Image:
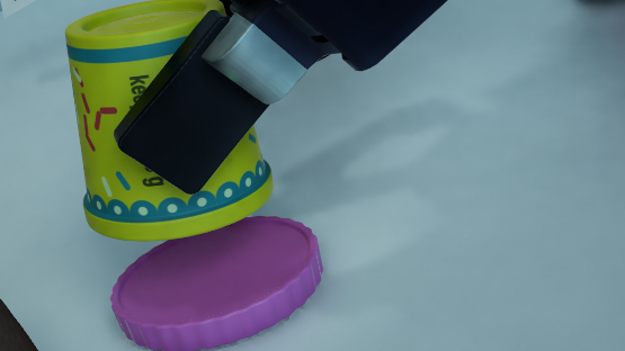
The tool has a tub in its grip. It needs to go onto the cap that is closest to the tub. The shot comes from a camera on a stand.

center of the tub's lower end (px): (180, 201)
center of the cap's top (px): (214, 270)
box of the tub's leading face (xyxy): [87, 165, 274, 242]
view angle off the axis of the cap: 64°
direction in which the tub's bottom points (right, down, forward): [0.14, 0.92, 0.35]

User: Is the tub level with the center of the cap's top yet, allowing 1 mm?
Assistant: no
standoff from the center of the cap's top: 16.7 mm
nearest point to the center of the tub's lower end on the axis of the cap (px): (195, 210)
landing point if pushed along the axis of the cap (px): (200, 259)

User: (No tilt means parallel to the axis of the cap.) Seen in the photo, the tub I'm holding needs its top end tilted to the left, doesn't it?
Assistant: Yes

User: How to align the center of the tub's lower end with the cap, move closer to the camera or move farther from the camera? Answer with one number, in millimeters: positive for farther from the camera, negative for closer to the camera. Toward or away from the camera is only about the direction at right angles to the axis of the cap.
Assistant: -8.6

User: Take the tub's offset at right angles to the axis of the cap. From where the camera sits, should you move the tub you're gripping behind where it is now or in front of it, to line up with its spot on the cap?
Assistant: In front
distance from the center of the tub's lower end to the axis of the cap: 9.0 mm
